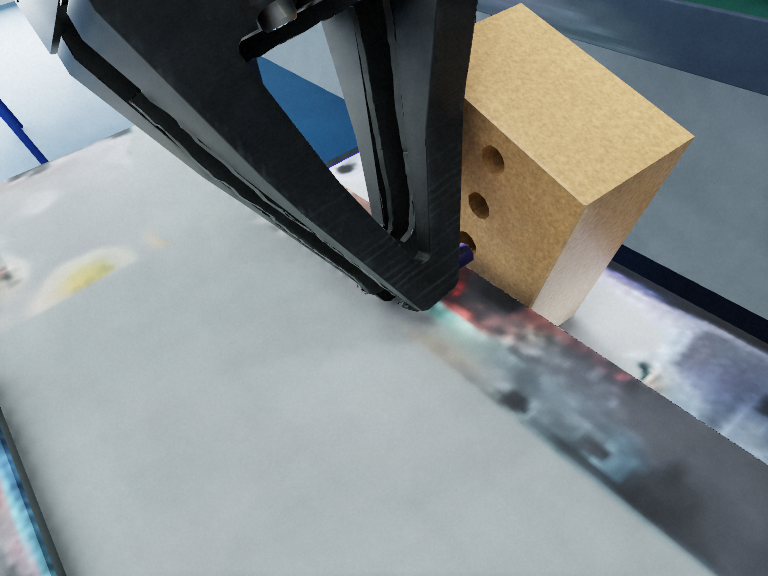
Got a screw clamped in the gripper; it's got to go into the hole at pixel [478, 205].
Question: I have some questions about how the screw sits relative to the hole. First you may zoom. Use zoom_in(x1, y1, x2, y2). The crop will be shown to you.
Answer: zoom_in(410, 170, 550, 310)
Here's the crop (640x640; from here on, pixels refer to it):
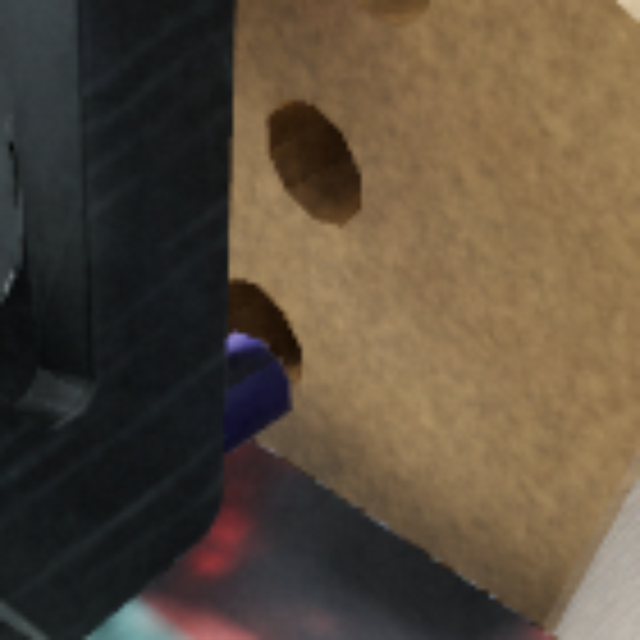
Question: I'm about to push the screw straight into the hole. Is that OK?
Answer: No. Move the screw 7.6 mm up in the image and 2.8 mm towards the camera. Then guide it straight in.
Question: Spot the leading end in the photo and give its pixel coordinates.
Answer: (264, 371)
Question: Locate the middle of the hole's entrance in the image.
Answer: (313, 163)
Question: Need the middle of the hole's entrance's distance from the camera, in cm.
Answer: 14.4 cm
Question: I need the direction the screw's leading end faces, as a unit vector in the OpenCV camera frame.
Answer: [0.79, -0.50, 0.35]
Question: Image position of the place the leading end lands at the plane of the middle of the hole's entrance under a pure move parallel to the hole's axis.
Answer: (365, 309)
